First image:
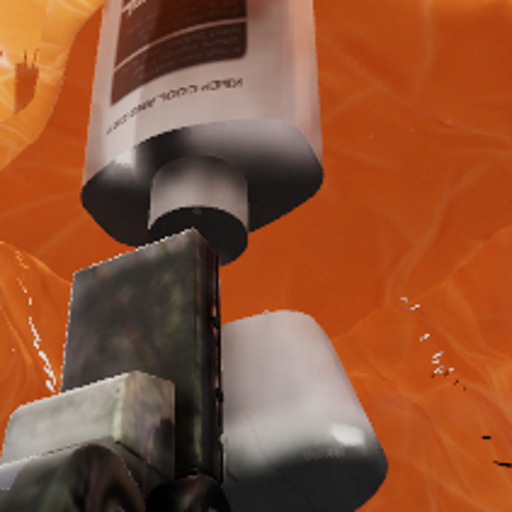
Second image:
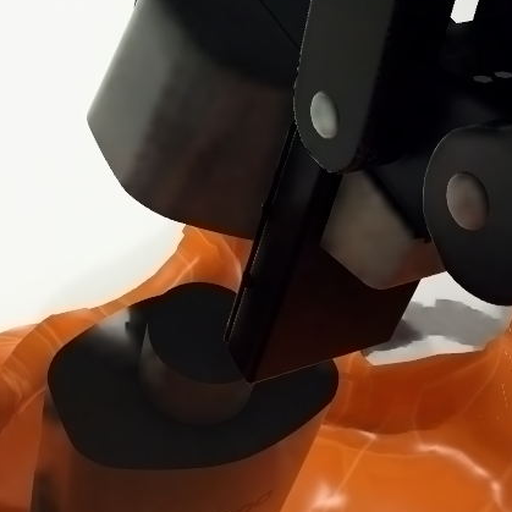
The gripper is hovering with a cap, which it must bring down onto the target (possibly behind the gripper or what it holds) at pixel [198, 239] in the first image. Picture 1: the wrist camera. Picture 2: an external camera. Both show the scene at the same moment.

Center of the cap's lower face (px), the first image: (196, 405)
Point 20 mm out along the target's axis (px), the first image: (195, 335)
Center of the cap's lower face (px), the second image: (257, 160)
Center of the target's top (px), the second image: (207, 331)
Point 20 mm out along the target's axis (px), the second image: (233, 245)
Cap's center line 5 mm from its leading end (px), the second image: (275, 129)
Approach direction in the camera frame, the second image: [-0.10, 0.64, 0.76]
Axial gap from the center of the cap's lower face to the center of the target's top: 34 mm
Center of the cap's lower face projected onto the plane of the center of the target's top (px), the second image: (211, 318)
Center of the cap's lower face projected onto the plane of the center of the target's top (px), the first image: (200, 231)
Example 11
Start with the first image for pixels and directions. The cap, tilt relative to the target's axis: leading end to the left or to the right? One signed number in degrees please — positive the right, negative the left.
-14
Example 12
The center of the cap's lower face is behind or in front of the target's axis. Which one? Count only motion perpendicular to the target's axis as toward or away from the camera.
In front
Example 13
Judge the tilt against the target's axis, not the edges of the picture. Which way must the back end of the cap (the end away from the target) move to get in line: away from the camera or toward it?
Away from the camera
